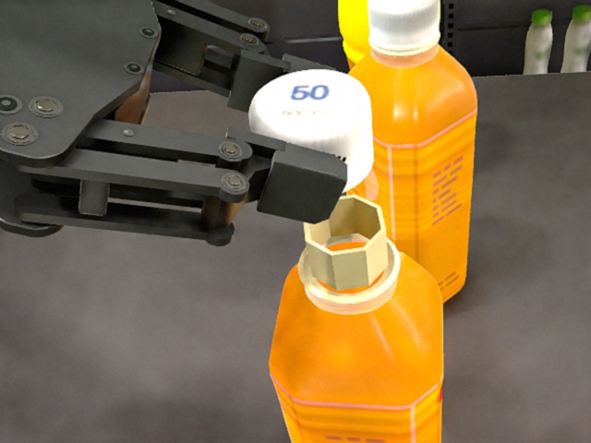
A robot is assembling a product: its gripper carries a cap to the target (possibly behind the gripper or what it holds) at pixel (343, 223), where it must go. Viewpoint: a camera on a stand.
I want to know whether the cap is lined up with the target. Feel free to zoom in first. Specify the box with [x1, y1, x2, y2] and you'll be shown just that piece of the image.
[180, 20, 440, 280]
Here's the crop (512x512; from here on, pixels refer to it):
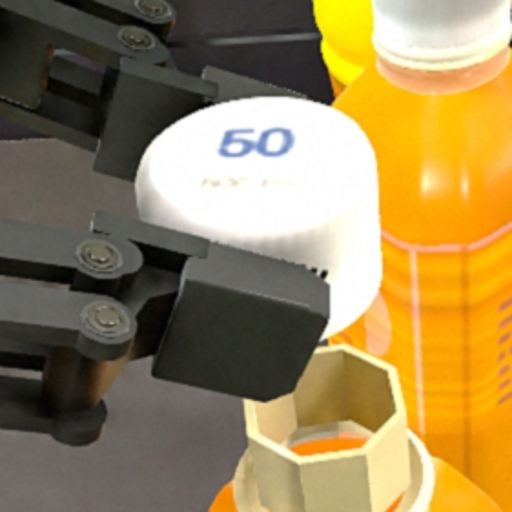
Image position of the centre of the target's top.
(322, 401)
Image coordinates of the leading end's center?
(267, 277)
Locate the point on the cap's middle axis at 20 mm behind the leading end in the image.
(253, 160)
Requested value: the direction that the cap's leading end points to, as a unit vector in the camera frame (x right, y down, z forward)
[0.12, 0.71, 0.70]
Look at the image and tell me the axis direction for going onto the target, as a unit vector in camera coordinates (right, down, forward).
[0.14, 0.70, 0.70]
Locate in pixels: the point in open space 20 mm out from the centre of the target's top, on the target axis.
(310, 306)
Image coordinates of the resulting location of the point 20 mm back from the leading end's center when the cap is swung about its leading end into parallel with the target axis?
(249, 161)
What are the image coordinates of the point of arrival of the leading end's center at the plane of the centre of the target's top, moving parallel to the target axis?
(287, 405)
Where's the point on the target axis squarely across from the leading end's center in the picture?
(306, 273)
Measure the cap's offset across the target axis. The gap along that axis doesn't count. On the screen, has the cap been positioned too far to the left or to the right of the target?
It has been positioned too far to the left.
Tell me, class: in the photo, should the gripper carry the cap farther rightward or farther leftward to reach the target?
It should carry it farther rightward.
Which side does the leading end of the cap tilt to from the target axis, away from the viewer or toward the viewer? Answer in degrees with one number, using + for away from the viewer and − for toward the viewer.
-1
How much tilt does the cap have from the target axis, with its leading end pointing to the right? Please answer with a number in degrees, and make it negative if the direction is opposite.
-1
